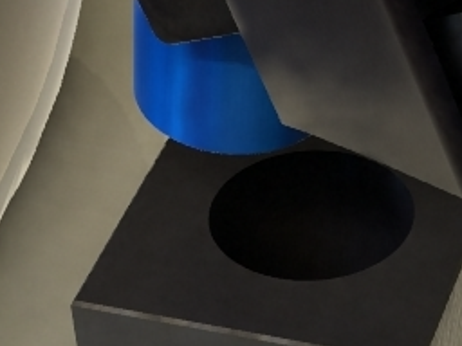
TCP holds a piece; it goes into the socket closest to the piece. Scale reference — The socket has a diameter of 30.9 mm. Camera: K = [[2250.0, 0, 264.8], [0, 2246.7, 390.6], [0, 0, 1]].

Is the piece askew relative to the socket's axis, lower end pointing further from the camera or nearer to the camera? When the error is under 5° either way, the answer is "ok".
ok
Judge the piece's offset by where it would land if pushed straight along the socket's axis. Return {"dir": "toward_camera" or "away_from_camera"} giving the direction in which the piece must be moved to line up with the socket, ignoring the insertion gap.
{"dir": "toward_camera"}
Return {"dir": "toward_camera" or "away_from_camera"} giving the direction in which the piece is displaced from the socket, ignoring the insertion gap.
{"dir": "away_from_camera"}
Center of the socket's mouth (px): (311, 213)
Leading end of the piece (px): (234, 92)
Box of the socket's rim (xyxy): [208, 150, 414, 280]
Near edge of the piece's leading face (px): (237, 157)
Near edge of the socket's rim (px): (316, 280)
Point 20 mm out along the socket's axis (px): (305, 105)
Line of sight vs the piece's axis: 52°
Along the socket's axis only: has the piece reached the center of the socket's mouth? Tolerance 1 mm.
No
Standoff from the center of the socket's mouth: 21.2 mm
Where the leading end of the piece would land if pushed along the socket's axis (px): (243, 206)
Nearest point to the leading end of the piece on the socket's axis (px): (305, 98)
